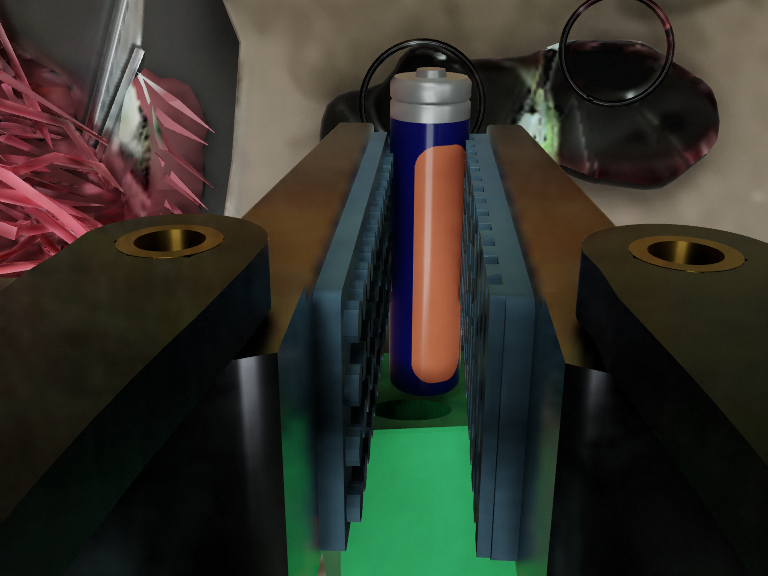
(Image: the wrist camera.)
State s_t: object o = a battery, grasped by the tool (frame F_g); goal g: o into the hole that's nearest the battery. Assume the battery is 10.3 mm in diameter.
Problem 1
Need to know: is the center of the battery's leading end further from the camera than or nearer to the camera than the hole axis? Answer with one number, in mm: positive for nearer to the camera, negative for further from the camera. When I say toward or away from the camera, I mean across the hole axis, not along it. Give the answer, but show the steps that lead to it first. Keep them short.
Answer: Leading end at (424, 381), hole at (410, 409)
Gap along the axis ≈ 2.5 mm
Pushed straight in, it lands at (424, 398)
Its miss has a component of 11.5 px further from the camera
Scale that way ≈ 1.75 px/mm
Offset = 11.5 / 1.75 = 6.6 mm
Answer: -6.6

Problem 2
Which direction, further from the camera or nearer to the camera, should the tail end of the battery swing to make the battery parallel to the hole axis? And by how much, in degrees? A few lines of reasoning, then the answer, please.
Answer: If it were straight, the battery would be seen about 77° from end-on
It's seen about 62° from end-on
Its tail end leans 77 - 62 = 15° nearer to the camera, so its leading end points further from the camera
Answer: 15° further

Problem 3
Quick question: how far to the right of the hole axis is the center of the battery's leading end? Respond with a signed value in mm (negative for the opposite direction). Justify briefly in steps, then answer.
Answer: Leading end at (424, 381), hole at (410, 409)
Gap along the axis ≈ 2.5 mm
Pushed straight in, it lands at (424, 398)
Its miss has a component of 13.4 px to the right
Scale that way ≈ 7.03 px/mm
Offset = 13.4 / 7.03 = 1.9 mm
Answer: 1.9

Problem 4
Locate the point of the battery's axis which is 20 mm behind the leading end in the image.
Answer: (427, 251)

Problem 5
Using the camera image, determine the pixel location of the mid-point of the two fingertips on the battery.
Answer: (427, 215)

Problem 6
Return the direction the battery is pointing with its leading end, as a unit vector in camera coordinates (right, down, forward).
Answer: [0.00, 0.93, 0.37]

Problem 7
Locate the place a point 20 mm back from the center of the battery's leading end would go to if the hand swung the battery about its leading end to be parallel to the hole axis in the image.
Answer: (424, 244)

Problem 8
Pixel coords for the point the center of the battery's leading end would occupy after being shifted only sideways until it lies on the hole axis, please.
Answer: (410, 391)

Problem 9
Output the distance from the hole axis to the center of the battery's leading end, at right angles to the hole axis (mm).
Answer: 6.8
